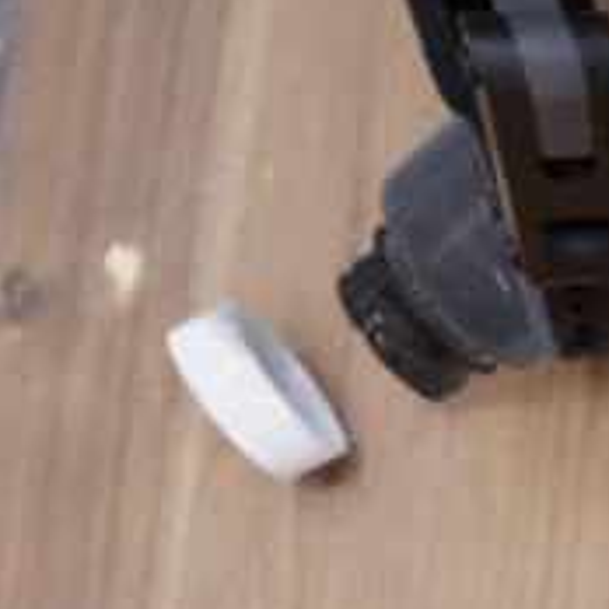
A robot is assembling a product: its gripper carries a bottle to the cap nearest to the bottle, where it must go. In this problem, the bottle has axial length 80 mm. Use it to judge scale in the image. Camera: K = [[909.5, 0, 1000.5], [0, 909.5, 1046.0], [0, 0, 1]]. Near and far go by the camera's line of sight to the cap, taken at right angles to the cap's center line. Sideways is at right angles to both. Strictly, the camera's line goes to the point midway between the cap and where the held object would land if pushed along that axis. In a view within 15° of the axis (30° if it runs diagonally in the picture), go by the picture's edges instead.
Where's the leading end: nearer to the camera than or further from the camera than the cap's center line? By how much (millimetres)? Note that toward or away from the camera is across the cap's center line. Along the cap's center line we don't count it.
Hard to tell from this view: probably between 4.0 mm nearer and 11.0 mm further. A closer look or another angle would help.
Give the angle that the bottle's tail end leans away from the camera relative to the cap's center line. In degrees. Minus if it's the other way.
-15.7
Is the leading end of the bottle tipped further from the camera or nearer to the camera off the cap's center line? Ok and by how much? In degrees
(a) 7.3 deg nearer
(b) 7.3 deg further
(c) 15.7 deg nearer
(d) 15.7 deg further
d
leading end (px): (394, 341)
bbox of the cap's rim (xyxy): [233, 307, 343, 446]
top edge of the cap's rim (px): (236, 306)
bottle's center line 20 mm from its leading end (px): (443, 298)
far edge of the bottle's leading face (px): (414, 327)
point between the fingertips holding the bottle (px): (543, 243)
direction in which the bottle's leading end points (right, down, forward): [-0.89, 0.35, 0.31]
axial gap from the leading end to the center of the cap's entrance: 29.6 mm
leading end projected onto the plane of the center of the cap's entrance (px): (301, 387)
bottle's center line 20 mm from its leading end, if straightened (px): (457, 309)
